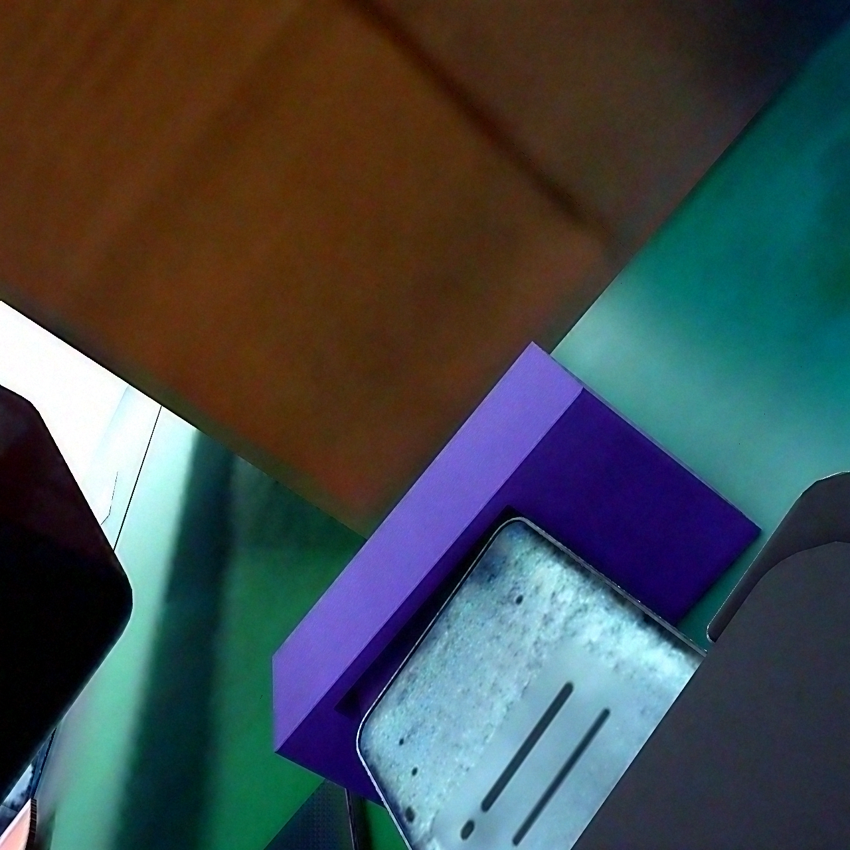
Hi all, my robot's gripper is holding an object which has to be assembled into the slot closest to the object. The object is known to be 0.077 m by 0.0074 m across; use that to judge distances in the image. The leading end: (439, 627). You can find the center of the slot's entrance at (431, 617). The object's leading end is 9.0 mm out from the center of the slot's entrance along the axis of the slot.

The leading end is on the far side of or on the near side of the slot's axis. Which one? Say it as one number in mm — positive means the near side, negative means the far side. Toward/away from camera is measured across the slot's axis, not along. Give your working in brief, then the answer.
Leading end at (439, 627), slot at (431, 617)
Gap along the axis ≈ 9.0 mm
Pushed straight in, it lands at (433, 610)
Its miss has a component of 6.7 px to the near side
Scale that way ≈ 2.97 px/mm
Offset = 6.7 / 2.97 = 2.3 mm
So: +2.3
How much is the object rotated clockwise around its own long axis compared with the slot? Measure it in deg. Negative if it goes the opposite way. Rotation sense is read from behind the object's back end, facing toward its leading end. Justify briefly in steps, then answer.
Across its leading end, its midline runs from (366, 730) to (512, 525)
Matched to the slot, that would run from (367, 731) to (510, 524)
So it's rolled about 1° clockwise
So: +1
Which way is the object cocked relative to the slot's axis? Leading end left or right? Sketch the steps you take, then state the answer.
Leading end at (439, 627)
50 mm back along its center line: (529, 734)
If it were straight, that would be at (481, 754)
The difference has a component of 52.6 px right
At about 4.49 px/mm, that's 52.6 / 4.49 = 11.7 mm
Its back end leans asin(11.7 / 50) = 14° that way, so its leading end points left
So: left
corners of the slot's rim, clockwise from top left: (507, 503), (534, 522), (360, 724), (332, 709)
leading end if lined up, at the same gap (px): (437, 635)
